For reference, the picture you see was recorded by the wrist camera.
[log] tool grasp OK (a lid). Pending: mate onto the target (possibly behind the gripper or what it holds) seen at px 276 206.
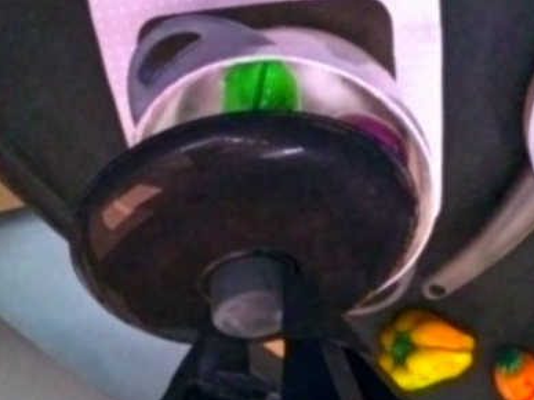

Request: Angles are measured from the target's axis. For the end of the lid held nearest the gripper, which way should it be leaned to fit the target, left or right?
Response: left

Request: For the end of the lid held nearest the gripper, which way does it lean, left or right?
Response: right

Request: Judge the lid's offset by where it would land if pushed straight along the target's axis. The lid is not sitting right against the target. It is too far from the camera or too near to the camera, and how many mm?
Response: Too far from the camera, by 1.7 mm.

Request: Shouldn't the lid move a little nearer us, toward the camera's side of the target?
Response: Yes

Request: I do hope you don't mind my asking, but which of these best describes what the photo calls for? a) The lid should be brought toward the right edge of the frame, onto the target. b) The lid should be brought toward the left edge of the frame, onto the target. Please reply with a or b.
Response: a

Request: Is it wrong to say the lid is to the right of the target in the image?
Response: Yes

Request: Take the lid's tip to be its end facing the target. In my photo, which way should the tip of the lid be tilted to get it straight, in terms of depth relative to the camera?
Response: Away from the camera

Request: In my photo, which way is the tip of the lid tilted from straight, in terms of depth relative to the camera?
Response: Toward the camera
